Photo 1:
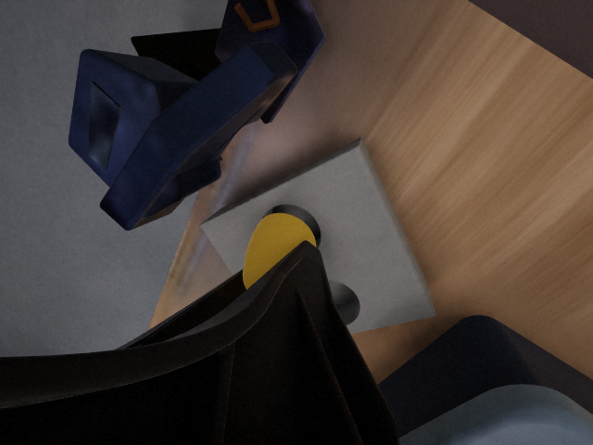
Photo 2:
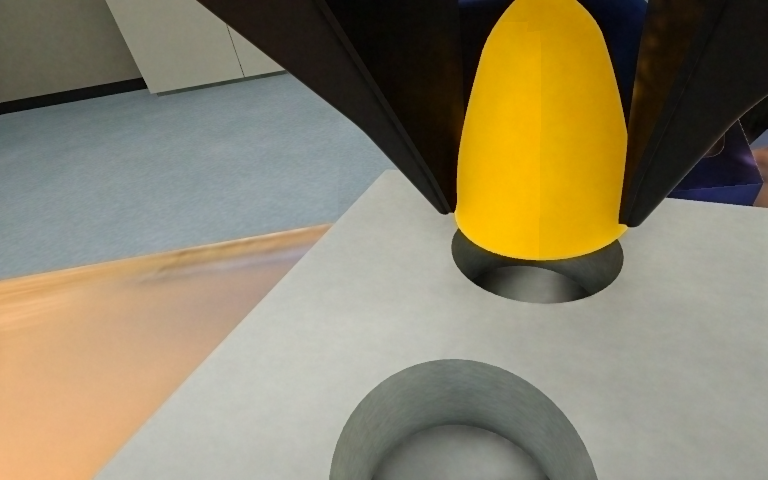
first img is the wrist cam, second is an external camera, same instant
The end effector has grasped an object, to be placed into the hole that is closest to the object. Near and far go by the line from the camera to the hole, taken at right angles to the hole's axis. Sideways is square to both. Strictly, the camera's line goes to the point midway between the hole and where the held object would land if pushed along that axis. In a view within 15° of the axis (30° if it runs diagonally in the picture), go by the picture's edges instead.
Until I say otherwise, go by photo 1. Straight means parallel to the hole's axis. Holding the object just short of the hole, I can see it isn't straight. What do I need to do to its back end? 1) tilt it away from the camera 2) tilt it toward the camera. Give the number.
2
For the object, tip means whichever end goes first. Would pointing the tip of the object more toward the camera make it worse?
Yes
